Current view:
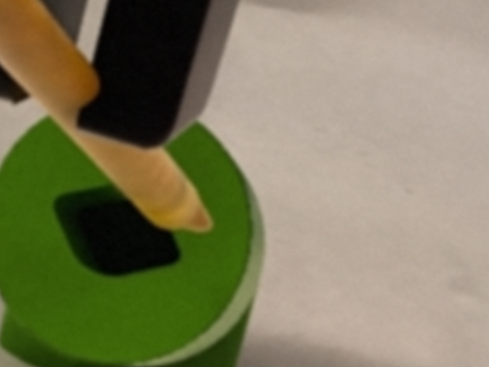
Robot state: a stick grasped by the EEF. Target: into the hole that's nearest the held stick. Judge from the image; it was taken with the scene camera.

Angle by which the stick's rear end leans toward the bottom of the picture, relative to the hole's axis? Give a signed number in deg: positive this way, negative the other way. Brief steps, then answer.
Leading end at (177, 209)
50 mm back along its center line: (126, 151)
If it were straight, that would be at (125, 169)
The difference has a component of 17.5 px toward the top of the picture
At about 10.76 px/mm, that's 17.5 / 10.76 = 1.6 mm
Its rear end leans asin(1.6 / 50) = 2° that way, so its leading end points toward the bottom of the picture
Answer: -2

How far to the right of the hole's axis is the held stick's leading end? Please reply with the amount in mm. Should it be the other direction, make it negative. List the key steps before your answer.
Leading end at (177, 209), hole at (116, 229)
Gap along the axis ≈ 14.1 mm
Pushed straight in, it lands at (188, 218)
Its miss has a component of 71.6 px to the right
Scale that way ≈ 8.17 px/mm
Offset = 71.6 / 8.17 = 8.8 mm
Answer: 8.8

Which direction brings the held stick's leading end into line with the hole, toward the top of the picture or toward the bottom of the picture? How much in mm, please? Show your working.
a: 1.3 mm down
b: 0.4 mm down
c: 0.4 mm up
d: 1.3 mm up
Leading end at (177, 209), hole at (116, 229)
Gap along the axis ≈ 14.1 mm
Pushed straight in, it lands at (188, 218)
Its miss has a component of 11.0 px toward the top of the picture
Scale that way ≈ 8.21 px/mm
Offset = 11.0 / 8.21 = 1.3 mm
Answer: a
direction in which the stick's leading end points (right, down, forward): [0.08, 0.05, 1.00]
